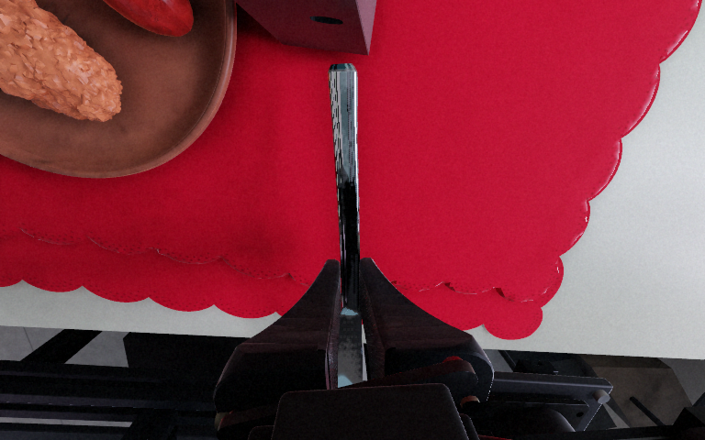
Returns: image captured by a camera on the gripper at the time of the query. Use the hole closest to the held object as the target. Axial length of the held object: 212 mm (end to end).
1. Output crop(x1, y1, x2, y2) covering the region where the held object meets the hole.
crop(240, 0, 450, 210)
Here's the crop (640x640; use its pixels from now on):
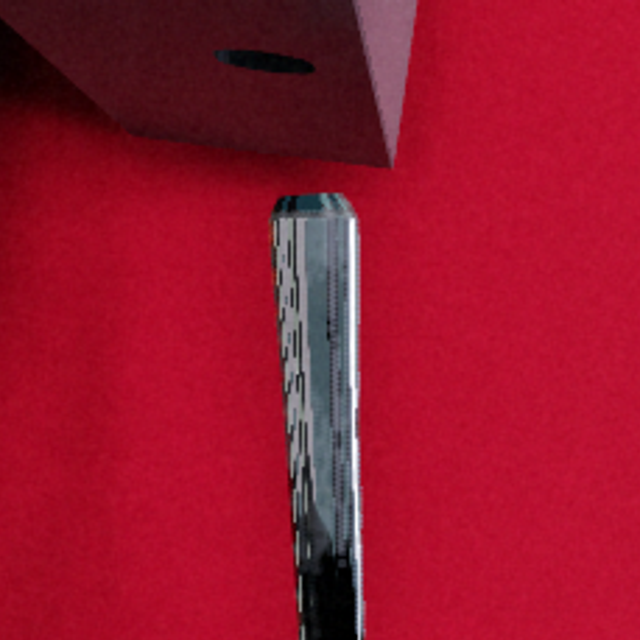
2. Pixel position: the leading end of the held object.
(312, 196)
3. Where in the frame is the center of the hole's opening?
(264, 61)
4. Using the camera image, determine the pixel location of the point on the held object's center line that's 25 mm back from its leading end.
(319, 423)
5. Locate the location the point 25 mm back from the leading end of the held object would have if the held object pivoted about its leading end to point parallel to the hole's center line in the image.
(286, 421)
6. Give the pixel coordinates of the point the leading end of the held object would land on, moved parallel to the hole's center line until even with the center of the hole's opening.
(326, 66)
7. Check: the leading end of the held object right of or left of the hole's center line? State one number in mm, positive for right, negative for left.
7
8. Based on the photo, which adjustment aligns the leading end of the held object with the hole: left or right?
left
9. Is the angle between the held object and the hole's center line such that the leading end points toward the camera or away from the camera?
toward
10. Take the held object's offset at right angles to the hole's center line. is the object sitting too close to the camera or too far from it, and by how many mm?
too close to the camera, 2 mm
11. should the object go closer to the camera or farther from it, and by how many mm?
farther from the camera, 2 mm
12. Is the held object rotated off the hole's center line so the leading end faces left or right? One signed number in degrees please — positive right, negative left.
-10
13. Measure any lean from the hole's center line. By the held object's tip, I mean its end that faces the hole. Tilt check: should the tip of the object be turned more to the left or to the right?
right
